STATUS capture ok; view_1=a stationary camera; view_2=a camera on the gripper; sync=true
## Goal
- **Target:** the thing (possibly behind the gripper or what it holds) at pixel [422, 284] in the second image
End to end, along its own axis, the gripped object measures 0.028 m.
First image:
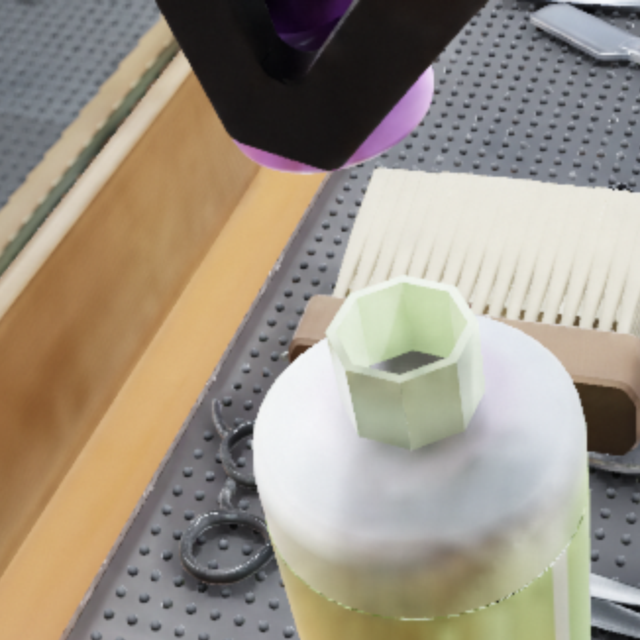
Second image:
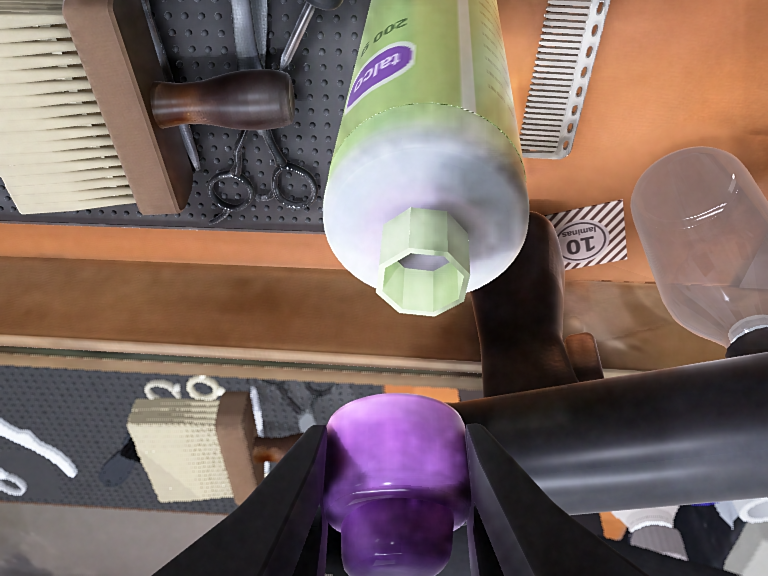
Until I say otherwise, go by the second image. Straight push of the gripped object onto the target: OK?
Not yet. Swing the gripped object's rear end 5° left and 4° toward the camera, pivoting on its leading end. Shift the gripped object 4.1 mm right and 7.1 mm toward the camera. Then push it straight on.
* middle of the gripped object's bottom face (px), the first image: (332, 107)
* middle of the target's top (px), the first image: (401, 326)
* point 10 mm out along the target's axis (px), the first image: (393, 274)
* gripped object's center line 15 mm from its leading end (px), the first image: (303, 10)
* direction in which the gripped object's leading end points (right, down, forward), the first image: [0.20, 0.66, 0.73]
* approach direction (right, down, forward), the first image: [0.11, 0.71, 0.70]
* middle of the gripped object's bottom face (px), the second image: (395, 427)
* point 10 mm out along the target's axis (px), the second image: (420, 315)
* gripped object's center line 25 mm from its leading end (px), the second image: (398, 558)
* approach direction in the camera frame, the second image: [0.07, -0.69, 0.72]
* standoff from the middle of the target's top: 34.4 mm
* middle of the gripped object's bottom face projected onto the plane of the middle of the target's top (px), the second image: (403, 304)
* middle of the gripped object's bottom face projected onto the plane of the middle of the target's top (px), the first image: (366, 300)

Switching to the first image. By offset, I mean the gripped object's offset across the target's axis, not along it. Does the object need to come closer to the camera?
Yes.

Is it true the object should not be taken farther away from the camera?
Yes
